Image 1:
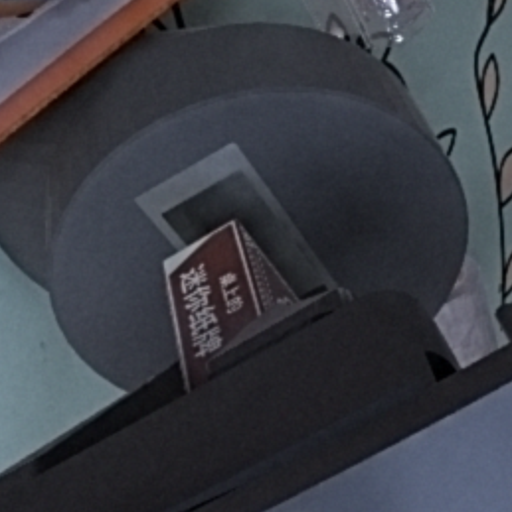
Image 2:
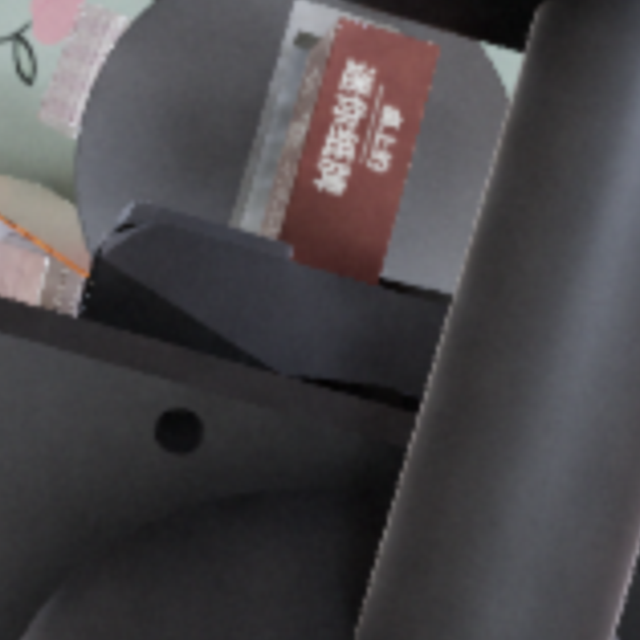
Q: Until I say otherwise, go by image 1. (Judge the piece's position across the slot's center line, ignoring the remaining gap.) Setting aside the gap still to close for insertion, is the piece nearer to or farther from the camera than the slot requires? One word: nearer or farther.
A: nearer
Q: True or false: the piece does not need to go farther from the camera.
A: False
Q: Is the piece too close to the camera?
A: Yes.
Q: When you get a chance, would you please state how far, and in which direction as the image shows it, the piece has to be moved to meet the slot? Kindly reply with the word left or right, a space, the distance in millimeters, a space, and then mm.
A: right 2.6 mm
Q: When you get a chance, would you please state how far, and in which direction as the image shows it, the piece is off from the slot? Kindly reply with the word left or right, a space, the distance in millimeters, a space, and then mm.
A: left 2.6 mm
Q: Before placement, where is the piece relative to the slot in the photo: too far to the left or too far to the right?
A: It's too far to the left.
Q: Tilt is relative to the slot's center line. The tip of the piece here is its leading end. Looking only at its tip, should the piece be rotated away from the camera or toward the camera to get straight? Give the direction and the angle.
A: Toward the camera, 2°
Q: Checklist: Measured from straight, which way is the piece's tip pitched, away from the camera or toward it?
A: The tip is pitched 2° away from the camera.
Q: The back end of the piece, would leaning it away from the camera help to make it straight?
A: Yes
